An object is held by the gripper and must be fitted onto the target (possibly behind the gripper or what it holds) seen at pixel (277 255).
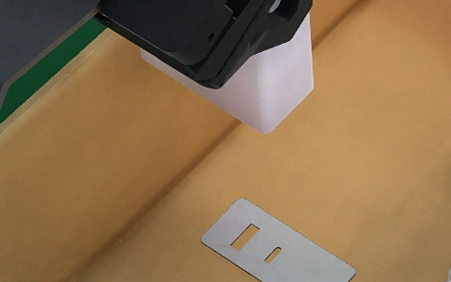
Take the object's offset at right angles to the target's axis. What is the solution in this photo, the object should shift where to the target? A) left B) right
B
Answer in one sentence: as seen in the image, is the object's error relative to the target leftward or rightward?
Its error is leftward.
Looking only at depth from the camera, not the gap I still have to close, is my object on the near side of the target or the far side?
It's on the far side.
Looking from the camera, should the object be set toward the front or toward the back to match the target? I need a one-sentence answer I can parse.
It should be set toward the front.
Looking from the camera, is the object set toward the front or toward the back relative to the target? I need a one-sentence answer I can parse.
It is set toward the back.
